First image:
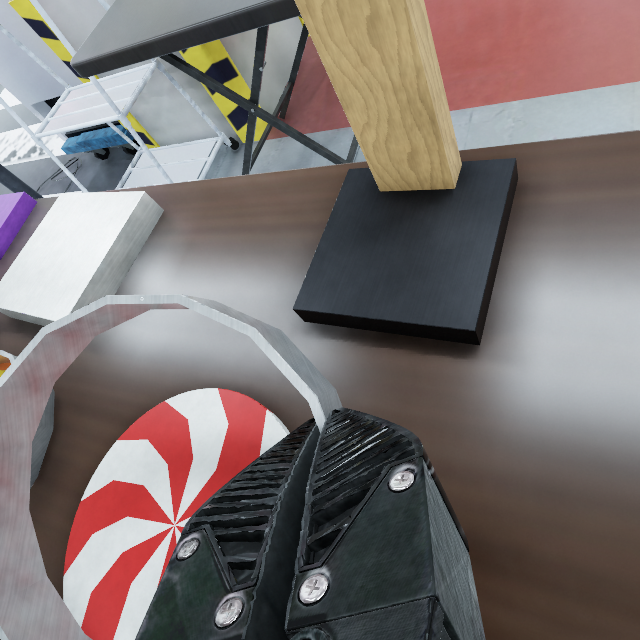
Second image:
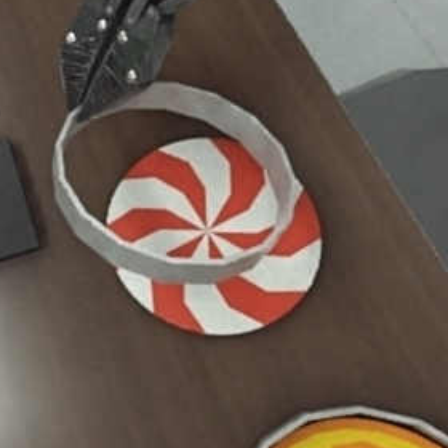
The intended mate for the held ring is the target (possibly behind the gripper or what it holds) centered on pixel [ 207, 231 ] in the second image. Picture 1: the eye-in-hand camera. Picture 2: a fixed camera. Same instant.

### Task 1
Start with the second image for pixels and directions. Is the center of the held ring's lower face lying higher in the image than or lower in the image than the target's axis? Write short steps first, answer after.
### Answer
Leading end at (163, 185), target at (207, 231)
Gap along the axis ≈ 39.5 mm
Pushed straight on, it lands at (167, 199)
Its miss has a component of 34.8 px up in the image
Scale that way ≈ 1.45 px/mm
Offset = 34.8 / 1.45 = 24.0 mm
Answer: higher
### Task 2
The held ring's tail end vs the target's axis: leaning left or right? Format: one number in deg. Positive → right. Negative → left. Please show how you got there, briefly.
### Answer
Leading end at (163, 185)
20 mm back along its center line: (171, 166)
If it were straight, that would be at (161, 177)
The difference has a component of 10.7 px right
At about 1.7 px/mm, that's 10.7 / 1.7 = 6.3 mm
Its tail end leans asin(6.3 / 20) = 18° that way, so its leading end points left
Answer: +18
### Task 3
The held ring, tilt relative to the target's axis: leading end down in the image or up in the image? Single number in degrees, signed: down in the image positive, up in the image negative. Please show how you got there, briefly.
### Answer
Leading end at (163, 185)
20 mm back along its center line: (171, 166)
If it were straight, that would be at (161, 177)
The difference has a component of 10.6 px up in the image
At about 1.55 px/mm, that's 10.6 / 1.55 = 6.8 mm
Its tail end leans asin(6.8 / 20) = 20° that way, so its leading end points down in the image
Answer: +20
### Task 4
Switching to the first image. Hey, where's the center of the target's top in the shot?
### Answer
(174, 525)
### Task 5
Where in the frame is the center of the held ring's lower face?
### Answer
(177, 491)
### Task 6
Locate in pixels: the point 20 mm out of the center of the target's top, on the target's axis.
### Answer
(143, 519)
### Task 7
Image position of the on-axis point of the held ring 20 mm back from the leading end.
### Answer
(142, 510)
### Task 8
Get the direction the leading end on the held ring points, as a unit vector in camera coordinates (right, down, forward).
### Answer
[0.26, 0.05, 0.96]
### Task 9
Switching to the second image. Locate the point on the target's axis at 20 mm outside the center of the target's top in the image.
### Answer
(207, 225)
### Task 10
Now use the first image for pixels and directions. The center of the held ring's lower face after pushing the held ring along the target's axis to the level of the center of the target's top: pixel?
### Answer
(236, 508)
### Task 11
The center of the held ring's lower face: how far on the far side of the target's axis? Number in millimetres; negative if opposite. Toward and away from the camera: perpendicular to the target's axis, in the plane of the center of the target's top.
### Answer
-30.5
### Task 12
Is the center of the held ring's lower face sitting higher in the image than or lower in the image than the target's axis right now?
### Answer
higher
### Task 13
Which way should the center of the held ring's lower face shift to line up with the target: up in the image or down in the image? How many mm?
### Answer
down, 12.2 mm
